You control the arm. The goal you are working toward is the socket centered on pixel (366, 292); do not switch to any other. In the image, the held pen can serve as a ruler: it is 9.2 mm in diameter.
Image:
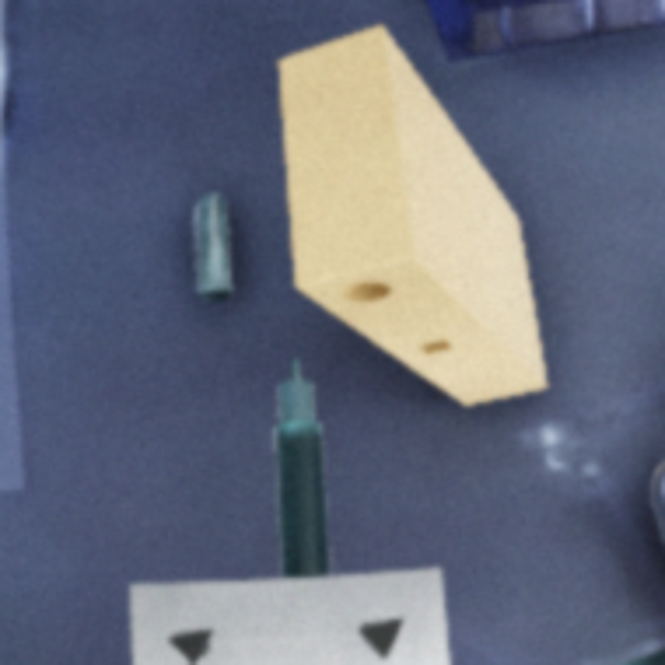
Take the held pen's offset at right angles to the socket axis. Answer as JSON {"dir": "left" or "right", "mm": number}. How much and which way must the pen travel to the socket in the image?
{"dir": "right", "mm": 15.7}

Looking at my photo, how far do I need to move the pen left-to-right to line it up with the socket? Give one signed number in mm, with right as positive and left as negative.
+15.7 mm

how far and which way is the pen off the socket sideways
15.7 mm left
